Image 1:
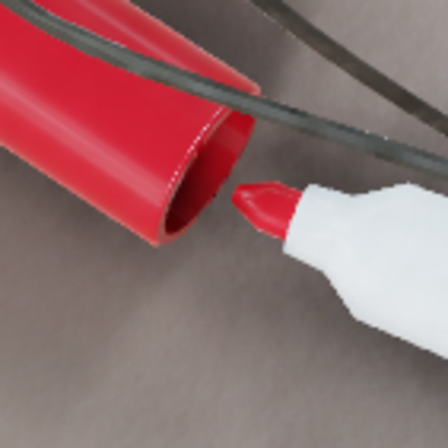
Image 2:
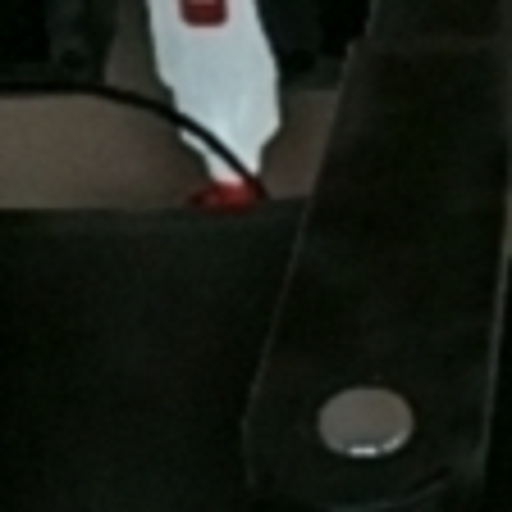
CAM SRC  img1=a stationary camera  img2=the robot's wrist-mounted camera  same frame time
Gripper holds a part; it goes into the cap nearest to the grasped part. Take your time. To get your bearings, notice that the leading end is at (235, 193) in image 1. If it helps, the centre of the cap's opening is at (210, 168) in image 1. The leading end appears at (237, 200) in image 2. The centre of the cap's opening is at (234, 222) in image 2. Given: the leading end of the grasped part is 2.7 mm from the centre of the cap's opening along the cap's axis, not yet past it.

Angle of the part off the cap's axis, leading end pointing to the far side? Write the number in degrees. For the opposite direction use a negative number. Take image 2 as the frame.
2.0
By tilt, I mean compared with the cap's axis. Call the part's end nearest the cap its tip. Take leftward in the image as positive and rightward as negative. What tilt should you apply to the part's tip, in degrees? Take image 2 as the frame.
11.6°
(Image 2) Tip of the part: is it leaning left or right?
Right.
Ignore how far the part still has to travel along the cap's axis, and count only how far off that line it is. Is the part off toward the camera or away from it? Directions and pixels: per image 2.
away
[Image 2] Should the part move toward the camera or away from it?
toward
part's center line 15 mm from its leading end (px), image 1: (392, 255)
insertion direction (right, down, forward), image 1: [-0.83, -0.55, 0.06]
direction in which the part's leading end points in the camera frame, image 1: [-0.93, -0.37, 0.03]
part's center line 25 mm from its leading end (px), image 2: (221, 58)
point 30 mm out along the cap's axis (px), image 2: (262, 50)
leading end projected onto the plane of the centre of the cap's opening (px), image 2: (235, 214)
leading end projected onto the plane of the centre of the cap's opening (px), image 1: (210, 176)
